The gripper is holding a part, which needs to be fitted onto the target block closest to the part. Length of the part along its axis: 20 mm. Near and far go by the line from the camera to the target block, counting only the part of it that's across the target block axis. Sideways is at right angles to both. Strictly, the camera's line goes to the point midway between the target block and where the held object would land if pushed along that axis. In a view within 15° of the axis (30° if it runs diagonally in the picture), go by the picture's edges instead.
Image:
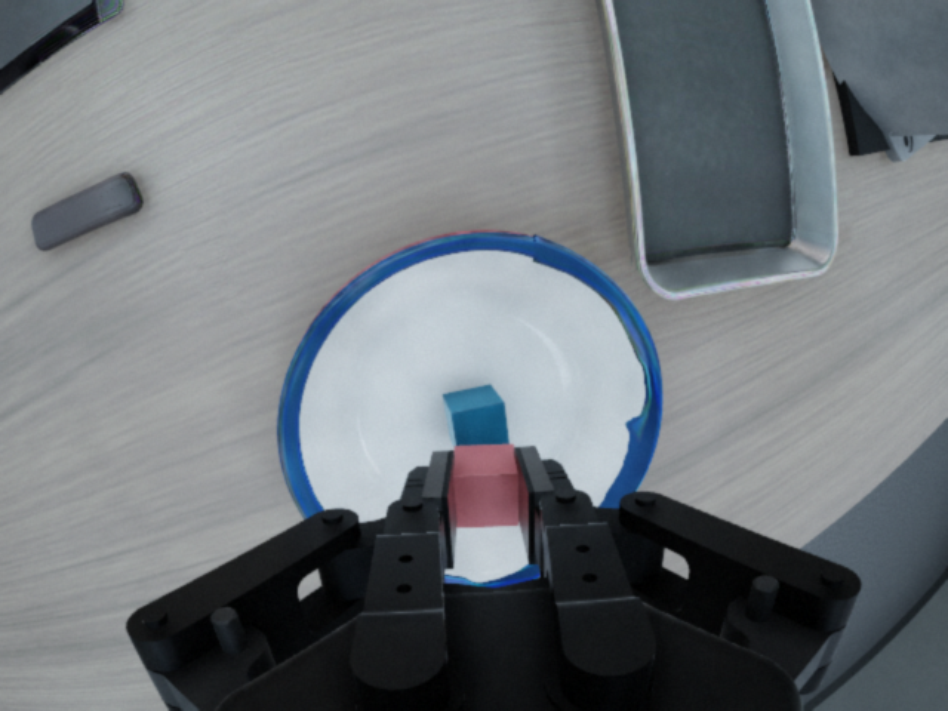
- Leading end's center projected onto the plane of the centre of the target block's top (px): [475, 449]
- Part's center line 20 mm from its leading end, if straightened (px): [500, 500]
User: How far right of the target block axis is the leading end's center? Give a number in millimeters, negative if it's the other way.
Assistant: -5.2
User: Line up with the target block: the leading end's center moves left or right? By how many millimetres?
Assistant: Right, 5.2 mm
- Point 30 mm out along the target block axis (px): [503, 471]
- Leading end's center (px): [484, 469]
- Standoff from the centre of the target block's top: 15.2 mm
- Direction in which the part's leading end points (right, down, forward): [-0.01, -0.29, 0.96]
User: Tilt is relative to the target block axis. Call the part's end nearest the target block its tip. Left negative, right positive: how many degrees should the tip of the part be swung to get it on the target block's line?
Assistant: -11°
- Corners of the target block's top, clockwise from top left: [450, 413], [505, 401], [510, 449], [458, 461]
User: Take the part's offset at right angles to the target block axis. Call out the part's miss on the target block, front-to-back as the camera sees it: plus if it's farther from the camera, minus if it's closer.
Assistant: +5.5 mm
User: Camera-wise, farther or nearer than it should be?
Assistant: Farther
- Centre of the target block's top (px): [481, 432]
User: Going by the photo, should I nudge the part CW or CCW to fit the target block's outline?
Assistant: Nudge it 6° CCW.
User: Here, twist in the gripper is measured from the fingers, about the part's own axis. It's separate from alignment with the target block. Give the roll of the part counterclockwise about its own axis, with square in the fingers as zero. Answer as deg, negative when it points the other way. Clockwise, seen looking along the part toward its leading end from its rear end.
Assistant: -1
